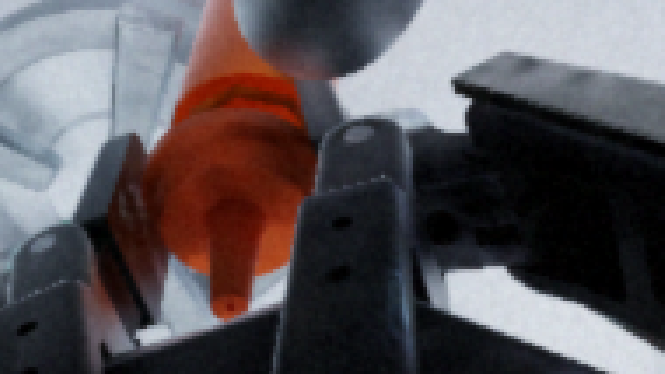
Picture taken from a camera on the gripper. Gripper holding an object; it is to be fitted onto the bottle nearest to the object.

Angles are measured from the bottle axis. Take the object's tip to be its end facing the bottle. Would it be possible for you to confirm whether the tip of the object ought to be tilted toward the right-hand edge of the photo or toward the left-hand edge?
It ought to be tilted toward the right-hand edge.
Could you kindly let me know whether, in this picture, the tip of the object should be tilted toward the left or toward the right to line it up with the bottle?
The tip should be tilted toward the right.
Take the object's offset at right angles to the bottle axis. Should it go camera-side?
No.
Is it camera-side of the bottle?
Yes.
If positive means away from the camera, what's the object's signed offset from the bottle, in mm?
-3 mm
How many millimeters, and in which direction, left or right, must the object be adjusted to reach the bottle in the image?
2 mm, right
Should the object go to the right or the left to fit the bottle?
It should go to the right.
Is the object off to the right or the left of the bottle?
It's off to the left.
